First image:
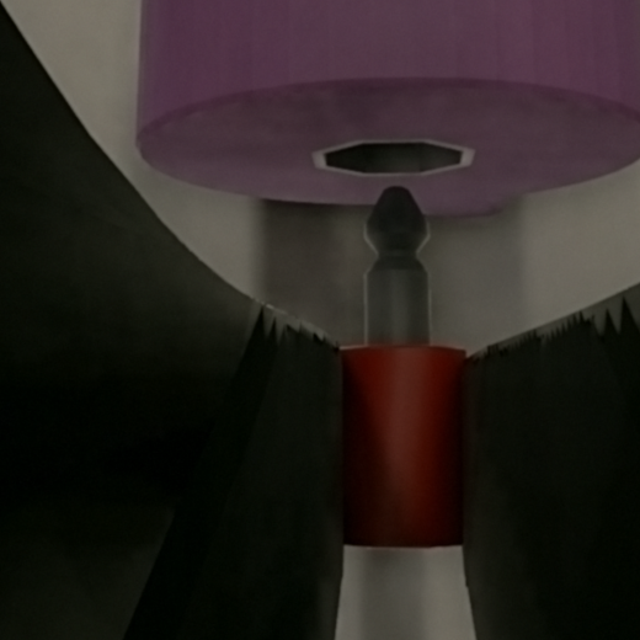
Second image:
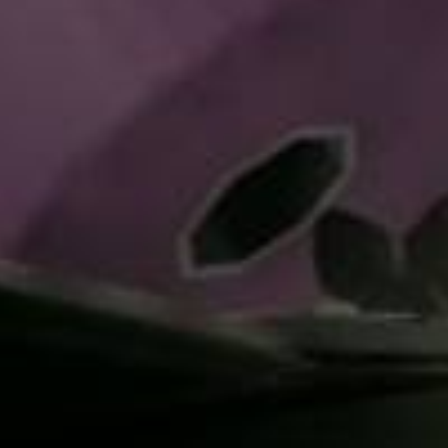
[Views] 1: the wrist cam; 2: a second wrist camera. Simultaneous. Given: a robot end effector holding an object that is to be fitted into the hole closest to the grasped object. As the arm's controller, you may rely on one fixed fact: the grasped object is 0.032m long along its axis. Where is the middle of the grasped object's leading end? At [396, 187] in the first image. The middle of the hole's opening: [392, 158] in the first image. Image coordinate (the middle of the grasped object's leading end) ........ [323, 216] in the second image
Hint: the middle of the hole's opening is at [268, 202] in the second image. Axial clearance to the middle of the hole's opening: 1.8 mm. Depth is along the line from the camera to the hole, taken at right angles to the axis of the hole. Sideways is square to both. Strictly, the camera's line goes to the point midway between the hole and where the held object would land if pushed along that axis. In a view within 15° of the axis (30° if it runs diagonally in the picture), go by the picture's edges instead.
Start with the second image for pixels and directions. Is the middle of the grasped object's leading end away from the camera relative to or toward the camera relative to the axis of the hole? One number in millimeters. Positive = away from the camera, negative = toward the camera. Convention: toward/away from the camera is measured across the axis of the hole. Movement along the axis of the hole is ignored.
3.5
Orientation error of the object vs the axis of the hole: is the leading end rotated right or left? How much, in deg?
Right, 0.9°
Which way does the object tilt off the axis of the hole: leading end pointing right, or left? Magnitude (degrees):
Right, 0.9°
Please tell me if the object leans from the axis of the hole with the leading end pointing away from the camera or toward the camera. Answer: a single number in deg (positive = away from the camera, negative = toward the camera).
1.0
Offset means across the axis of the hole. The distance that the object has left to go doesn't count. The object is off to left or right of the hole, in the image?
Right
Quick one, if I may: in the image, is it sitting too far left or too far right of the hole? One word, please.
right
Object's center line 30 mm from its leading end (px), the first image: [400, 523]
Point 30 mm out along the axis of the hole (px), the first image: [399, 505]
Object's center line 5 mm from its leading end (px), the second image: [366, 274]
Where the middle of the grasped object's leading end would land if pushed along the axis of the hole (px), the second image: [308, 196]
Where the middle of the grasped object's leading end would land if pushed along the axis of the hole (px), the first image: [395, 168]
